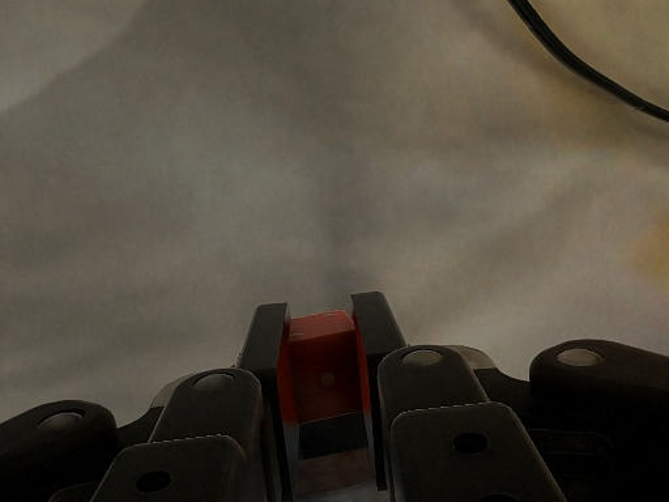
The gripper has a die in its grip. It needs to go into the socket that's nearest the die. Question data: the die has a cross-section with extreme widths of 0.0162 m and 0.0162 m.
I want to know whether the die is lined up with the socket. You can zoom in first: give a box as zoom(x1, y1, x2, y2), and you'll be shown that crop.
zoom(200, 292, 410, 502)
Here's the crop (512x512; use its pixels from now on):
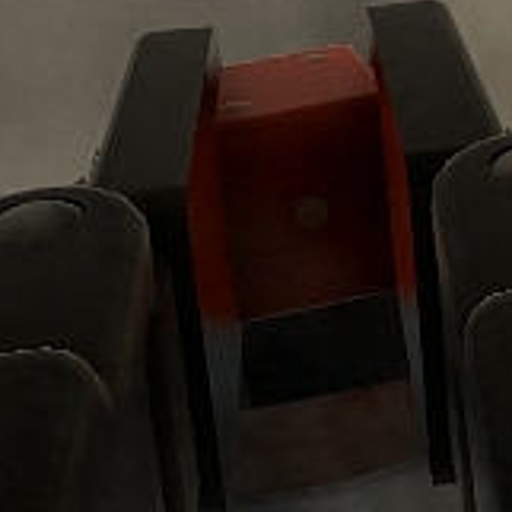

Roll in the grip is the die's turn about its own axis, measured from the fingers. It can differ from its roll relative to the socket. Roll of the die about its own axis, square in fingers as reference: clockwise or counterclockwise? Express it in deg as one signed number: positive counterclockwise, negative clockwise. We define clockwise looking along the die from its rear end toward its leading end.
12
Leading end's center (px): (302, 270)
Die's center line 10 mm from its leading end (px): (287, 154)
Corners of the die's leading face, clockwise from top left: (192, 253), (372, 216), (425, 289), (222, 333)

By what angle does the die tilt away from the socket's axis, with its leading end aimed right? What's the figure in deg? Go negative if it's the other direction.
-6

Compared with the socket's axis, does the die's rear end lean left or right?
Right

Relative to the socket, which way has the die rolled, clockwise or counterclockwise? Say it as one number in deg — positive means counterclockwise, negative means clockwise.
15

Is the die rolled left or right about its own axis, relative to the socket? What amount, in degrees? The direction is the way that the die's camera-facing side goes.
15° right

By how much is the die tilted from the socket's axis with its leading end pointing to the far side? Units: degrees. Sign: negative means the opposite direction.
0

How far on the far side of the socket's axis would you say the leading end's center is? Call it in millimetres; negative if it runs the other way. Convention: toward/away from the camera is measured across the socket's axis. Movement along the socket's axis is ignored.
-0.1
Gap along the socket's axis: 6.4 mm
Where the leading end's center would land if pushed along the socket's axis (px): (320, 341)

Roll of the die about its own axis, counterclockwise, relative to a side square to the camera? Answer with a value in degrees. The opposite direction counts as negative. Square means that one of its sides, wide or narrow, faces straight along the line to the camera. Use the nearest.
9
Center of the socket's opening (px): (323, 340)
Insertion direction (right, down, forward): [0.22, 0.95, 0.20]
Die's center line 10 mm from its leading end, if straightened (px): (274, 157)
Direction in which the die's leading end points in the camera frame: [0.12, 0.97, 0.19]
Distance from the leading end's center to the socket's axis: 0.2 mm
